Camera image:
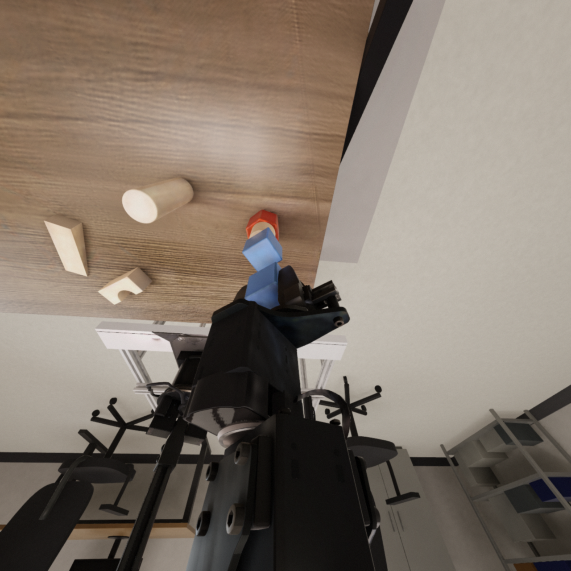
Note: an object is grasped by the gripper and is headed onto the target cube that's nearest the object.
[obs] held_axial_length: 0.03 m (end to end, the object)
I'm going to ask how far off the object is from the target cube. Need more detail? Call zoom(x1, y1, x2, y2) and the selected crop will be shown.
zoom(230, 210, 350, 330)
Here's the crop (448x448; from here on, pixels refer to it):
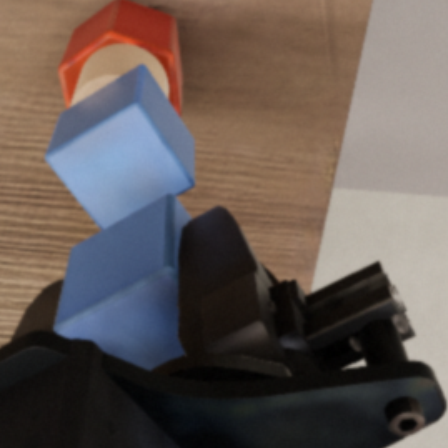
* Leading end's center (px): [154, 262]
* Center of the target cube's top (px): [120, 172]
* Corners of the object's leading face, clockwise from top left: [68, 247], [171, 188], [238, 277], [139, 327]
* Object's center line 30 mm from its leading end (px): [149, 345]
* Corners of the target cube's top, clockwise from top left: [41, 157], [138, 99], [197, 187], [104, 237]
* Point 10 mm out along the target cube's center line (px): [117, 190]
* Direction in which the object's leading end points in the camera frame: [-0.02, -0.59, 0.81]
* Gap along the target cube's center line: 28 mm
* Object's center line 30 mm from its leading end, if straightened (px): [148, 343]
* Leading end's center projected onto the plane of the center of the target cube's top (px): [158, 205]

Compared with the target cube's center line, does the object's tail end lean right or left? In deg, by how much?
Right, 1°

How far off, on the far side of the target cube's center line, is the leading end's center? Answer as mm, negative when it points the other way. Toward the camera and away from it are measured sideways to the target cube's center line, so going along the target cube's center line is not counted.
+8

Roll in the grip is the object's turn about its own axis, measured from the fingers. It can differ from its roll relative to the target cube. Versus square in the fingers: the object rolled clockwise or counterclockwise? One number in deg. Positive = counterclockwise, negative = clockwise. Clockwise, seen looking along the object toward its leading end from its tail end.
0

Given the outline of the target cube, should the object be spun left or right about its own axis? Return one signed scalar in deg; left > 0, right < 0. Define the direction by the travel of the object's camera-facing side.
-1

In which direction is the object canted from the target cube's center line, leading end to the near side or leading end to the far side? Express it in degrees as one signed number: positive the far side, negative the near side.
-1
